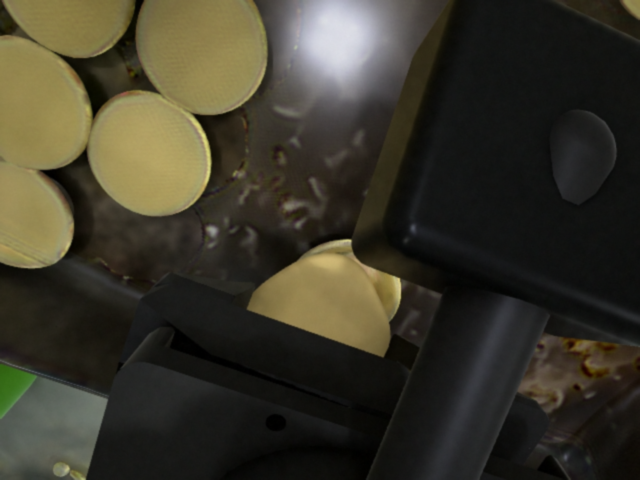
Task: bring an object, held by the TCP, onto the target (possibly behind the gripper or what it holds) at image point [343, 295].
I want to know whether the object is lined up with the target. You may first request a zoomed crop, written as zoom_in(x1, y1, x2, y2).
zoom_in(180, 180, 430, 430)
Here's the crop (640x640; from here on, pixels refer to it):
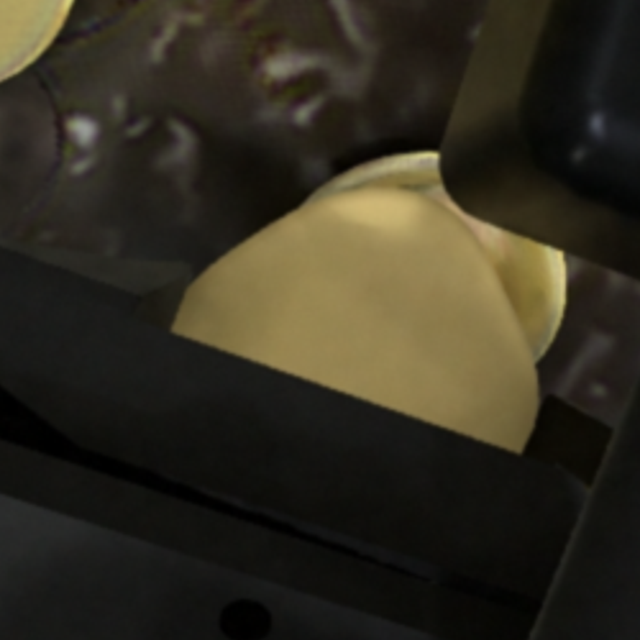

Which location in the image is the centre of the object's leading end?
(358, 364)

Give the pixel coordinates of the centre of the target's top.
(418, 295)

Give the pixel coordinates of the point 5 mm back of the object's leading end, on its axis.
(358, 378)

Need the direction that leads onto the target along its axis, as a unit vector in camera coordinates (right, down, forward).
[0.02, -0.34, 0.94]

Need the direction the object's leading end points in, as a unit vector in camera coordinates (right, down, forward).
[0.01, -0.29, 0.96]

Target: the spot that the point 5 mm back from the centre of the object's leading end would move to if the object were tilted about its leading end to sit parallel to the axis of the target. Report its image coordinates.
(358, 379)

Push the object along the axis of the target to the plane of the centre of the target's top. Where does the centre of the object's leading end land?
(359, 350)

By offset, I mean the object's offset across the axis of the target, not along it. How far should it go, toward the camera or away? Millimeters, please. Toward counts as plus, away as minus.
+11 mm

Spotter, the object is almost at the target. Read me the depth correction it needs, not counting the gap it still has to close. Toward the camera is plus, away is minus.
+11 mm

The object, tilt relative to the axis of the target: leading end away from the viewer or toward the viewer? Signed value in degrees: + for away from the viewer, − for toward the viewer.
3

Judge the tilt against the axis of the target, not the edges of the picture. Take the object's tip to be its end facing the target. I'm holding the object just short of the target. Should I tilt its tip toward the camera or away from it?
Toward the camera.

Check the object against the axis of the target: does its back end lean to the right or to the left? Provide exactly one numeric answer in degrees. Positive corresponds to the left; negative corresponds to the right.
-1

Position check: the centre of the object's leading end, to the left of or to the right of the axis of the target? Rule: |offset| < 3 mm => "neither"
Left

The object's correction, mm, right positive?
11 mm

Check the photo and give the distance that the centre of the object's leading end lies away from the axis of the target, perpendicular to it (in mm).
16
